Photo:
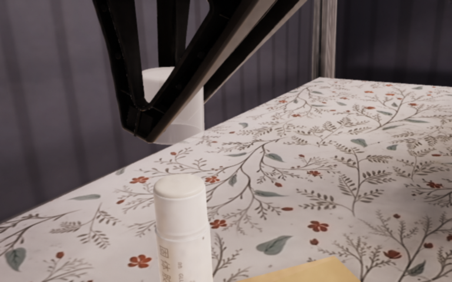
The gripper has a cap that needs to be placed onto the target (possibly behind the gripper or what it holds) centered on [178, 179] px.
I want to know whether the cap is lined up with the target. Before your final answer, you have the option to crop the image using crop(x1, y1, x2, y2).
crop(80, 40, 270, 230)
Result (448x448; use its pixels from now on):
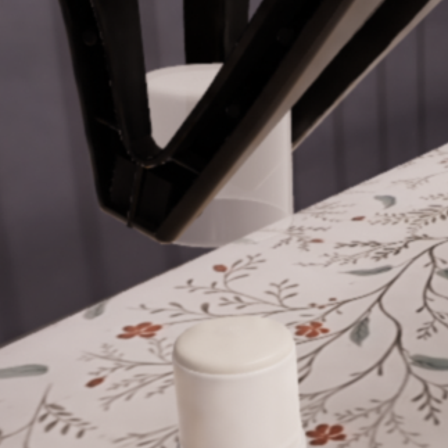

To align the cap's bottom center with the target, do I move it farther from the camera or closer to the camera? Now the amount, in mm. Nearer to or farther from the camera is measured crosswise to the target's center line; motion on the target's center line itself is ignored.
Farther, 6.5 mm

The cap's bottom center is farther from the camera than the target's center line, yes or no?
No

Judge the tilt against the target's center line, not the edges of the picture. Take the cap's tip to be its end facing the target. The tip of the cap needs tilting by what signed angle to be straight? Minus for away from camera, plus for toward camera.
+2.0°

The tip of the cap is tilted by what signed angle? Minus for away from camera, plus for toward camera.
-2.0°

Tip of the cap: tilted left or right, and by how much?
Left by 2.6°

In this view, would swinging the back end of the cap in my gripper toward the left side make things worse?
No
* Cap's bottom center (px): [218, 220]
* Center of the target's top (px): [232, 330]
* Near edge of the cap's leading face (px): [220, 247]
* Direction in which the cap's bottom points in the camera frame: [-0.01, 0.94, 0.35]
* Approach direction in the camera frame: [0.04, 0.94, 0.33]
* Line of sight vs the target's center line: 66.2 deg
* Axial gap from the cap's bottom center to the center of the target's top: 23.8 mm
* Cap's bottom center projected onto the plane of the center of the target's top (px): [229, 344]
